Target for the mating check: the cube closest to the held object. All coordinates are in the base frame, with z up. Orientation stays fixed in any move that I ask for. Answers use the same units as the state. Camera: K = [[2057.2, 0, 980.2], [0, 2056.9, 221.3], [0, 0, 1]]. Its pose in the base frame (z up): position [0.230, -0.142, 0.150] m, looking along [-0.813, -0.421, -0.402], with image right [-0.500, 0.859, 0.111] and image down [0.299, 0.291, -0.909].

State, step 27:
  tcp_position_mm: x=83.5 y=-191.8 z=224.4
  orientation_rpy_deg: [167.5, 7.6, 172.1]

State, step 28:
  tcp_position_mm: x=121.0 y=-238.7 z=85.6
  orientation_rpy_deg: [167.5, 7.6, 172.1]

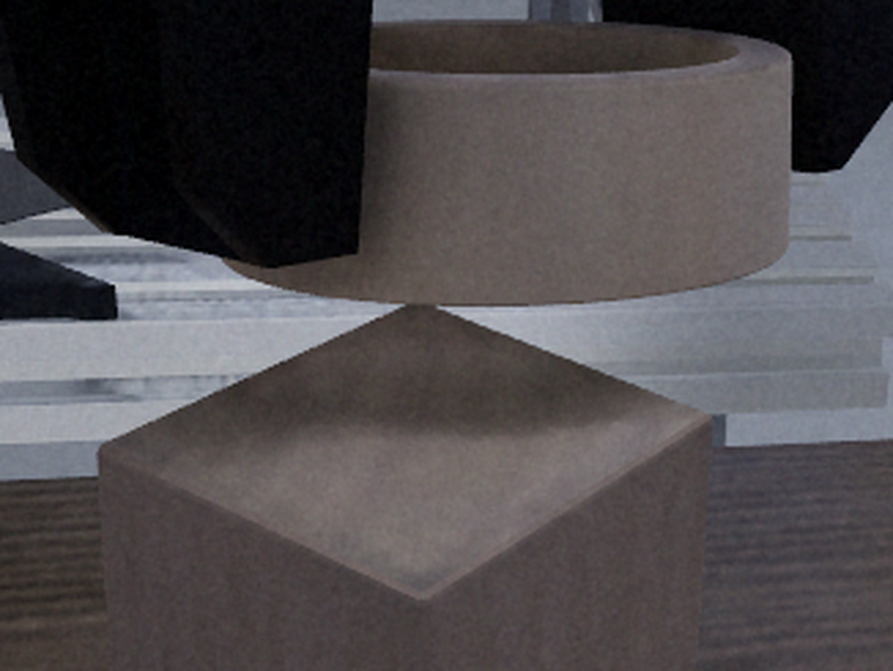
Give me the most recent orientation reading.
[167.5, 7.6, 172.1]

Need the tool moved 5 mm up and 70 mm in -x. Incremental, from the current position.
x=-70.0 y=0.0 z=5.0

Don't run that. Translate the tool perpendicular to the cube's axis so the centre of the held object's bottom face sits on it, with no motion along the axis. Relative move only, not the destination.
x=17.7 y=7.6 z=0.0
